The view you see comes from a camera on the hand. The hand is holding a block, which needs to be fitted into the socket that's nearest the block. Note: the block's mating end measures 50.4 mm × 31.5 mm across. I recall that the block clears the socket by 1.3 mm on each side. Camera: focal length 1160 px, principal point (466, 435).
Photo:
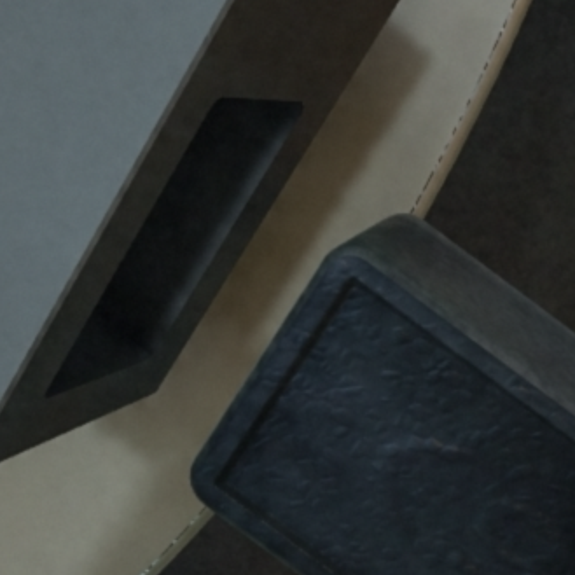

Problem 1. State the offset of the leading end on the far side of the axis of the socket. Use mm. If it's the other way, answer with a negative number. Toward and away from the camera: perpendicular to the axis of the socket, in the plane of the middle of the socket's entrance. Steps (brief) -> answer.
Leading end at (288, 338), socket at (179, 245)
Gap along the axis ≈ 20.8 mm
Pushed straight in, it lands at (186, 260)
Its miss has a component of 14.2 px farther from the camera
Scale that way ≈ 2.04 px/mm
Offset = 14.2 / 2.04 = 7.0 mm
=> 7.0
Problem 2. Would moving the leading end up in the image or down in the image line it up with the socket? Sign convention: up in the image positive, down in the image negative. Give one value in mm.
1.1
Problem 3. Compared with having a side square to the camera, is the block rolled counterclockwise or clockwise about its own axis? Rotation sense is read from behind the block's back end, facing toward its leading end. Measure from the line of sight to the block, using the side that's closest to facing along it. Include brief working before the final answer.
Across its leading end, its midline runs from (219, 445) to (365, 220)
Square to the camera, that would run from (200, 456) to (376, 221)
So it's rolled about 24° counterclockwise
=> Counterclockwise
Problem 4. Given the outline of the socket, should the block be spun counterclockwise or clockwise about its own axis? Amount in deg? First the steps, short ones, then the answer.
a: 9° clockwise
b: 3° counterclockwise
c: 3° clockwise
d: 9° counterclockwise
Across its leading end, its midline runs from (219, 445) to (365, 220)
Matched to the socket, that would run from (215, 448) to (368, 219)
So it's rolled about 3° counterclockwise
=> c
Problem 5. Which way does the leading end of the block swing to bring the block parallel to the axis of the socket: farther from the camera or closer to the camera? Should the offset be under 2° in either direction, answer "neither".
Farther
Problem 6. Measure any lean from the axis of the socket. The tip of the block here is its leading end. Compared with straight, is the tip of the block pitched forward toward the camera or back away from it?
The tip is pitched forward toward the camera.
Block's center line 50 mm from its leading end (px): (539, 524)
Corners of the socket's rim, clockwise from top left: (216, 96), (308, 102), (151, 358), (40, 401)
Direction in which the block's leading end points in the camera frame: [-0.80, -0.60, -0.03]
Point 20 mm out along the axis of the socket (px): (281, 324)
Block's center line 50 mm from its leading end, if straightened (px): (537, 530)
